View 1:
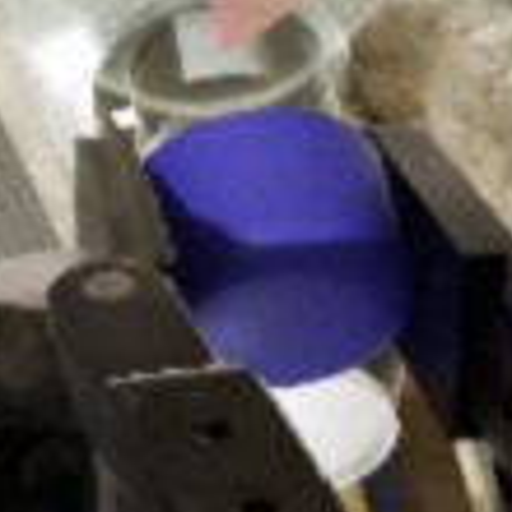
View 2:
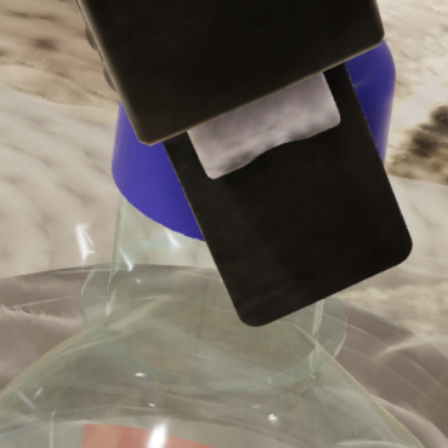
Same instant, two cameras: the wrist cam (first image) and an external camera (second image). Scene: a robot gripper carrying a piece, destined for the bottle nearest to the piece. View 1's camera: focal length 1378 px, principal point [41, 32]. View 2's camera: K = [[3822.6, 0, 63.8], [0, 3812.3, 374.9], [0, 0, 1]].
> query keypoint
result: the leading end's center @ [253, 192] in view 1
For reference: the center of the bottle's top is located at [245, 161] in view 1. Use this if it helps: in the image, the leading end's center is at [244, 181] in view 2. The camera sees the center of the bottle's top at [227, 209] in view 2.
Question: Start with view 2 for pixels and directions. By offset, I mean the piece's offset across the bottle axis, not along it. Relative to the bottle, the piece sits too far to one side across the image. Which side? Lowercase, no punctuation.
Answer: right
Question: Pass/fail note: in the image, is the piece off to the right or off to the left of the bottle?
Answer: Off to the right
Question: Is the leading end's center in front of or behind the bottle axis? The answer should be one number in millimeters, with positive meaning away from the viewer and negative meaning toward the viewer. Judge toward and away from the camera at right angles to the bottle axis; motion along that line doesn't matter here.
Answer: +1
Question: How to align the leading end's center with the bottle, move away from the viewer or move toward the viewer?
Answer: Toward
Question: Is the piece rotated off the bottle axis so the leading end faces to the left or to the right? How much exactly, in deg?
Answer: Left, 1°
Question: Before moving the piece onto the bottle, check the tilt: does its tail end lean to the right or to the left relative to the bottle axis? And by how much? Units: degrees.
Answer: Right, 1°
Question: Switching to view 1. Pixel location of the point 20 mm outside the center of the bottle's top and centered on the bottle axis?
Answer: [273, 295]
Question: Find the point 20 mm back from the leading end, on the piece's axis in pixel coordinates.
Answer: [283, 331]
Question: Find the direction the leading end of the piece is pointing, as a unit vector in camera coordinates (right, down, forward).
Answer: [-0.06, -0.69, 0.72]
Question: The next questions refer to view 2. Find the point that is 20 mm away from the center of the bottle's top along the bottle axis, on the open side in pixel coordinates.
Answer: [246, 60]
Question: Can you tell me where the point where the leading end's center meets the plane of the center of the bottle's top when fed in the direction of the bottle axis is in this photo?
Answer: [241, 205]
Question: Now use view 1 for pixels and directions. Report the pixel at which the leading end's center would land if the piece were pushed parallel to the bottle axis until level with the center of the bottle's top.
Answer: [249, 171]
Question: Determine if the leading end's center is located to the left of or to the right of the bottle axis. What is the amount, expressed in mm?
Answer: 0 mm
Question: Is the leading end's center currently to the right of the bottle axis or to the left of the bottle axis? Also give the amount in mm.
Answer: 0 mm
